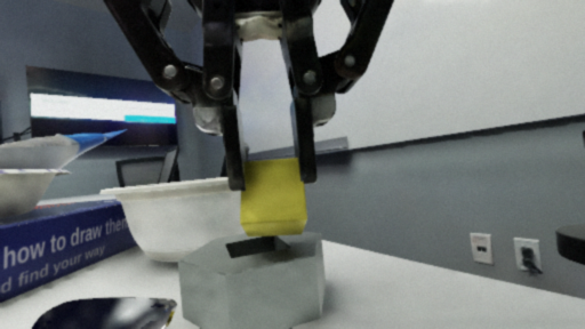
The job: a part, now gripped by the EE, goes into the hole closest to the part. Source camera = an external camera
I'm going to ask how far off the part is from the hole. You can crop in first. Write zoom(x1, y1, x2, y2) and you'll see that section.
zoom(170, 89, 410, 329)
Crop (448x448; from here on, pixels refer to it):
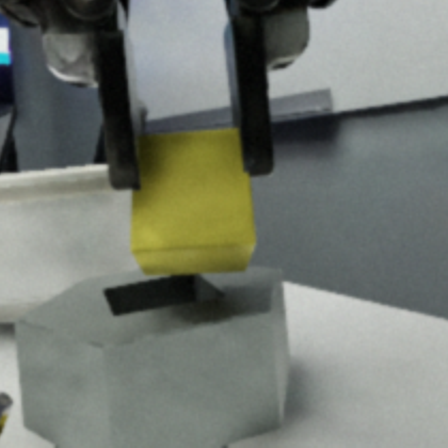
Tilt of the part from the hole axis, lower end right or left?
left
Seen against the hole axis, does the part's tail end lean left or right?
right
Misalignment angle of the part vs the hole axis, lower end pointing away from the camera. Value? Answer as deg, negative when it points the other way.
-24
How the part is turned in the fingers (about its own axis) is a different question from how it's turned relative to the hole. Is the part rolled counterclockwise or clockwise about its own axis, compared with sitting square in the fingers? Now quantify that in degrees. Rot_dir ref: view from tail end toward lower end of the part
counterclockwise, 1°
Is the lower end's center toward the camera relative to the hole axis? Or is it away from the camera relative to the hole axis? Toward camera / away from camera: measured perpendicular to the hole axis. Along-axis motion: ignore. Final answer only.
toward
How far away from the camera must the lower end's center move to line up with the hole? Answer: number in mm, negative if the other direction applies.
17.8
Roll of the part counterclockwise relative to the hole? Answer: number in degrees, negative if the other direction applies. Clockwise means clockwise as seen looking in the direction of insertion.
-16
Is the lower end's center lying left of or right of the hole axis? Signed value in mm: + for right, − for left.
9.6
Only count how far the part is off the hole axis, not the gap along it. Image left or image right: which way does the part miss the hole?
Image right
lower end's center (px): [194, 262]
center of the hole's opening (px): [160, 291]
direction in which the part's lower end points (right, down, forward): [0.06, 0.90, -0.43]
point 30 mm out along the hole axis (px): [149, 183]
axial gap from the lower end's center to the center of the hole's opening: 10.5 mm
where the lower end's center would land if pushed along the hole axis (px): [198, 305]
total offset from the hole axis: 20.2 mm
